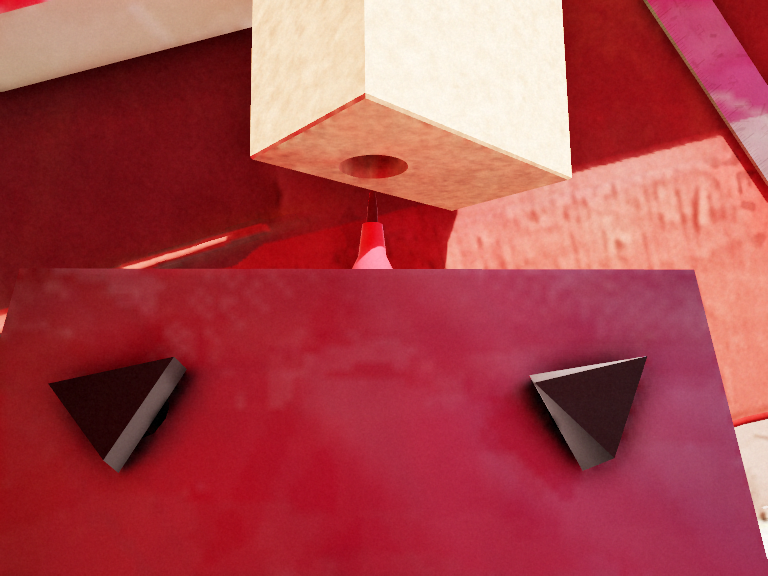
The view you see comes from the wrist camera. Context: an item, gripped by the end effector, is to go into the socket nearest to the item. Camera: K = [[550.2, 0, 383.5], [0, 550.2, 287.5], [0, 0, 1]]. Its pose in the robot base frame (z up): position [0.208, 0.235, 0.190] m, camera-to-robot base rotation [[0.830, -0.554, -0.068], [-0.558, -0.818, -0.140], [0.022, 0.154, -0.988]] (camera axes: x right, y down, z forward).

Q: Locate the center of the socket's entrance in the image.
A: [373, 167]
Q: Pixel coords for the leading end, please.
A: [372, 189]
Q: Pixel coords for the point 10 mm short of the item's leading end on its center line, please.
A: [372, 233]
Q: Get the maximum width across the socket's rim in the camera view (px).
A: 70 px
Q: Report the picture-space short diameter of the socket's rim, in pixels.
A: 24 px
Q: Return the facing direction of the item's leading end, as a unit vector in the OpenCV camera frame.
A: [0.00, -0.98, 0.18]
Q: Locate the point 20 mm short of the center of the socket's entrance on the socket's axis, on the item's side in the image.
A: [374, 257]
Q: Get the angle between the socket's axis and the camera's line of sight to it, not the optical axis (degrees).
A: 70°
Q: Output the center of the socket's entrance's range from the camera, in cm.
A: 12.4 cm
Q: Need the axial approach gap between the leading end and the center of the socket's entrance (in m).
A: 0.0051 m
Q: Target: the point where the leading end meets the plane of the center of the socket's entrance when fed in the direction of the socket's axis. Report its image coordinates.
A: [372, 167]
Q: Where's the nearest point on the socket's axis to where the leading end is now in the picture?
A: [373, 189]
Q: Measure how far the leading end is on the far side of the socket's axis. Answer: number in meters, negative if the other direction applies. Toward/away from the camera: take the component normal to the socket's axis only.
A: 0.0001
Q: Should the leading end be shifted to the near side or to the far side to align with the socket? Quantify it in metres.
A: near side, 0.0001 m
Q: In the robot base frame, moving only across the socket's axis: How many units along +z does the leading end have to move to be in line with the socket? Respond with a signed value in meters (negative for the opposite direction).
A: 0.0001
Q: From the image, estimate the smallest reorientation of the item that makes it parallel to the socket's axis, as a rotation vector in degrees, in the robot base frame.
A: [3, -2, 1]
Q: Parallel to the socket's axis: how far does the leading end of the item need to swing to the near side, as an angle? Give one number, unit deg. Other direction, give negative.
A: 3
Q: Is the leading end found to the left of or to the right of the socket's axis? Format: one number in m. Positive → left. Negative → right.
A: 0.0003
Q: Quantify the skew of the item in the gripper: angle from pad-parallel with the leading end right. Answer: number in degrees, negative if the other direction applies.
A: 0
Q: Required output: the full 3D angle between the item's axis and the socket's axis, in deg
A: 3°
